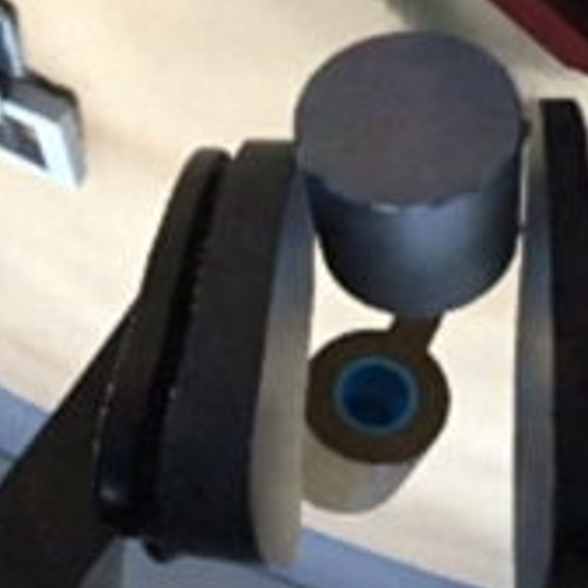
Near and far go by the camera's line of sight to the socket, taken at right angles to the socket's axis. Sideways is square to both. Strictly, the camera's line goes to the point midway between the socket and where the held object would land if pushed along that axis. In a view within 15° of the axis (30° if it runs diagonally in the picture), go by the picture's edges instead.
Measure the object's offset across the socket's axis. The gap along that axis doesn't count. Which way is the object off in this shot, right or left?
It's off to the right.
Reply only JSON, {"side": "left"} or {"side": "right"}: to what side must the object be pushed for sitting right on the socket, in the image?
{"side": "left"}
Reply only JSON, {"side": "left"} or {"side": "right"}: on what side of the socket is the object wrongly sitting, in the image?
{"side": "right"}
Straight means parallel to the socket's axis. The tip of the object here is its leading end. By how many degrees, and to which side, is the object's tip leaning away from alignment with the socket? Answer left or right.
14 degrees, right
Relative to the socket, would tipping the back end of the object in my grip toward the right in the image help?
Yes
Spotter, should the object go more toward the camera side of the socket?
No
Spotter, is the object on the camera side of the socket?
Yes
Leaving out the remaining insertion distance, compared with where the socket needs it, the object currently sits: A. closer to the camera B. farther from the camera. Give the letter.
A
